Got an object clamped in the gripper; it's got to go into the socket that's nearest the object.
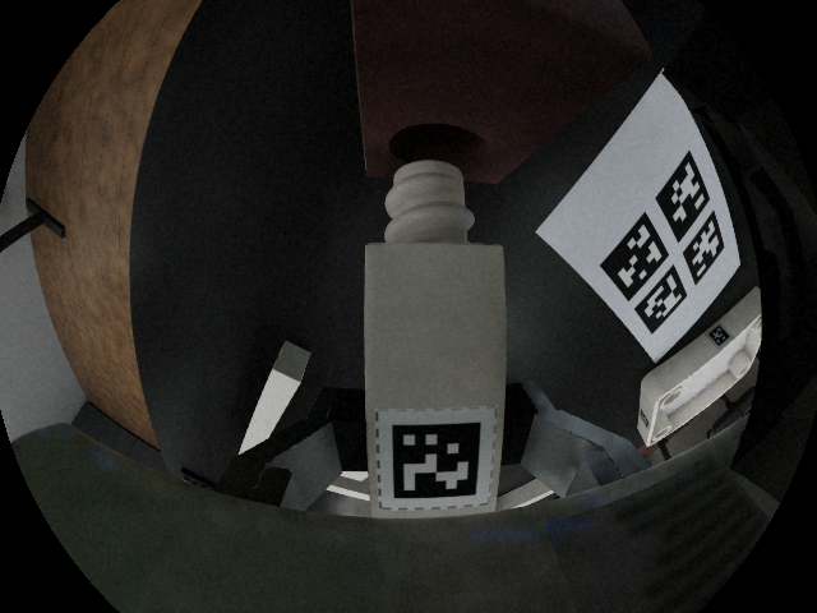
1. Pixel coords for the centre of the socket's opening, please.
[438, 147]
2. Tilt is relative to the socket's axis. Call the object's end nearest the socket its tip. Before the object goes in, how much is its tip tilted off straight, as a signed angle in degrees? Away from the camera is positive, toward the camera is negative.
+7.2°
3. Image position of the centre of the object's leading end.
[428, 177]
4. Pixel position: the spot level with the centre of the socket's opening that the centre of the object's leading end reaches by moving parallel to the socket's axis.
[428, 165]
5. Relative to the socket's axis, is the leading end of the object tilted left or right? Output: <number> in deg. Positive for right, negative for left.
-0.7
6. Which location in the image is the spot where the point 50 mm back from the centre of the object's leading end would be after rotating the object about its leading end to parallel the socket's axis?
[429, 346]
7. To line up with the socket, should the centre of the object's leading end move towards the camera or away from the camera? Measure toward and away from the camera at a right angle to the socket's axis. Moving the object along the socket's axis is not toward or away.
Towards
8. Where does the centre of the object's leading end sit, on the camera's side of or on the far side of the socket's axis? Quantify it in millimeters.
Far side, 11.7 mm
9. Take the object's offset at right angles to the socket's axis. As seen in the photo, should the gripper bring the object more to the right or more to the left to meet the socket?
It should bring it more to the right.
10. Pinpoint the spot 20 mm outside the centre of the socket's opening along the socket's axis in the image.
[441, 219]
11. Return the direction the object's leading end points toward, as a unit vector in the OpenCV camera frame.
[-0.01, -1.00, 0.07]
